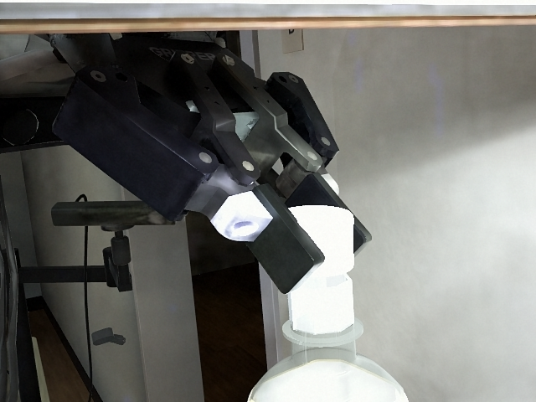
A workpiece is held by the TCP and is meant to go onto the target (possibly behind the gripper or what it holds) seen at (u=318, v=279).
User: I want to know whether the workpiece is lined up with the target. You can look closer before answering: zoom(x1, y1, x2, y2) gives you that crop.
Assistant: zoom(240, 170, 380, 310)
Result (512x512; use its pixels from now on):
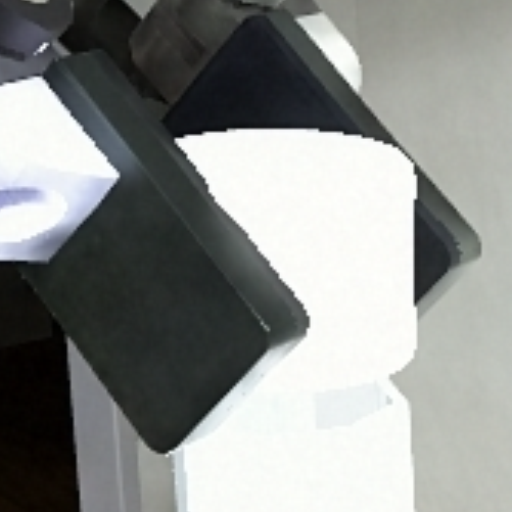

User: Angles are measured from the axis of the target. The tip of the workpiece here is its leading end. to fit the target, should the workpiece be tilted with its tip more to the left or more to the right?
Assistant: right

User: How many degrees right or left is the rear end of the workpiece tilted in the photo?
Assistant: 4° right.

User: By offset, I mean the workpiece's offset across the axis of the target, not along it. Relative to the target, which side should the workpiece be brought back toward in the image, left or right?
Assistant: Right

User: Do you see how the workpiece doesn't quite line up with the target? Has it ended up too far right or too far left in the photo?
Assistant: It's ended up too far left.

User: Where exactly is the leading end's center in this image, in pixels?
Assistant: (268, 347)

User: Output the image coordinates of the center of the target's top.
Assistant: (286, 400)

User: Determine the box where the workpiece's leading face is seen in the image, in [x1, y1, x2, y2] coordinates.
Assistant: [126, 307, 413, 393]

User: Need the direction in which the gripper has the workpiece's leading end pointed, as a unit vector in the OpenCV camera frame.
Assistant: [0.00, 0.98, 0.19]

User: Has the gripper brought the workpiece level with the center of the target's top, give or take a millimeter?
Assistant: no

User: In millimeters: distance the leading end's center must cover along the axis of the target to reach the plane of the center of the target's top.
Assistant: 5.7 mm

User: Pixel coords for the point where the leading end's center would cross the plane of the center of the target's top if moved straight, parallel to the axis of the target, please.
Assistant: (271, 397)

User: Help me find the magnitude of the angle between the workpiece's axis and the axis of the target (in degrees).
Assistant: 4°
